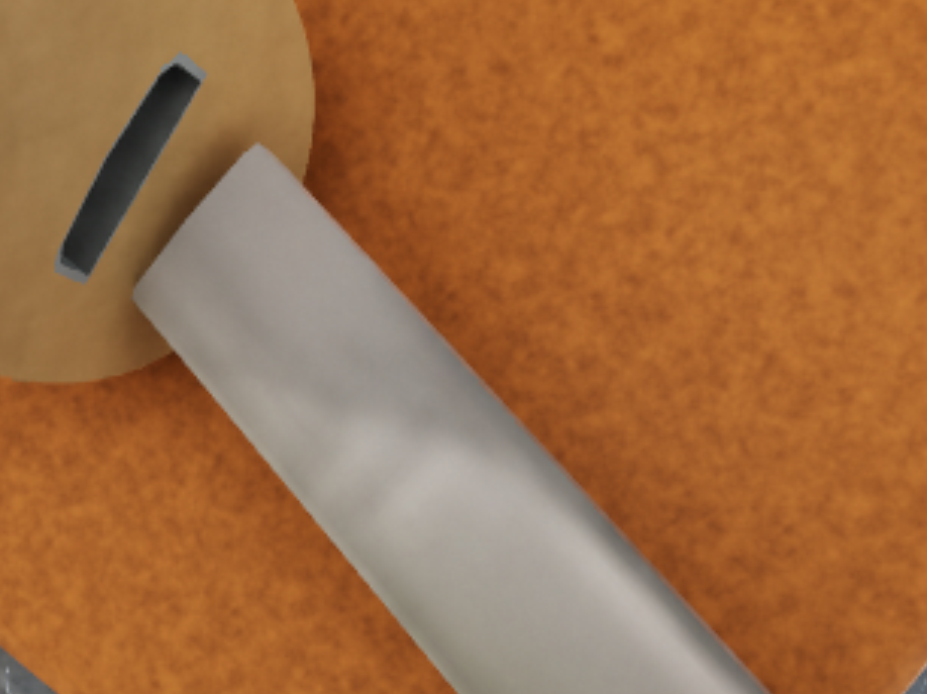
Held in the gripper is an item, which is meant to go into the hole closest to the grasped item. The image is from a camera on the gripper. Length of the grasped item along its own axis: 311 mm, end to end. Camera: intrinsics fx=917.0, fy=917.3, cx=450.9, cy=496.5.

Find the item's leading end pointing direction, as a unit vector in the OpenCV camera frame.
[-0.64, -0.74, 0.21]

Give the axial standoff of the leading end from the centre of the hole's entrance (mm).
3.9

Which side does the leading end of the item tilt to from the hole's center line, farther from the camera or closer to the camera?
Closer

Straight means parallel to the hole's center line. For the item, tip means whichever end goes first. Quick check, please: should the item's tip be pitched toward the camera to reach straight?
No

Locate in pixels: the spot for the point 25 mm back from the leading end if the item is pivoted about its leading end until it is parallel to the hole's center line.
(316, 311)

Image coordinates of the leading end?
(196, 223)

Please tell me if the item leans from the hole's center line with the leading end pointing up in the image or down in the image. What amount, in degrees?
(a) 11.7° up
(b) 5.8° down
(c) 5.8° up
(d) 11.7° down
a

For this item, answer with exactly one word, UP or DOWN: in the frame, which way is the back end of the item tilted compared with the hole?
DOWN

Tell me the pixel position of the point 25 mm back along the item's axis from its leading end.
(305, 351)

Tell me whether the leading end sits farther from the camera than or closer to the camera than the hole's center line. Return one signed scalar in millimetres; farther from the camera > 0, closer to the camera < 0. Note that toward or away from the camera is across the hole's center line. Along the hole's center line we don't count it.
11.3

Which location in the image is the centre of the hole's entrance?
(125, 169)

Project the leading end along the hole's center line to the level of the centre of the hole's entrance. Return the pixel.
(179, 211)

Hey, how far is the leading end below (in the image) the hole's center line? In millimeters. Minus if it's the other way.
0.2

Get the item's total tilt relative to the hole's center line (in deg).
15.4

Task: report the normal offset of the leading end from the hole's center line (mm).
11.3
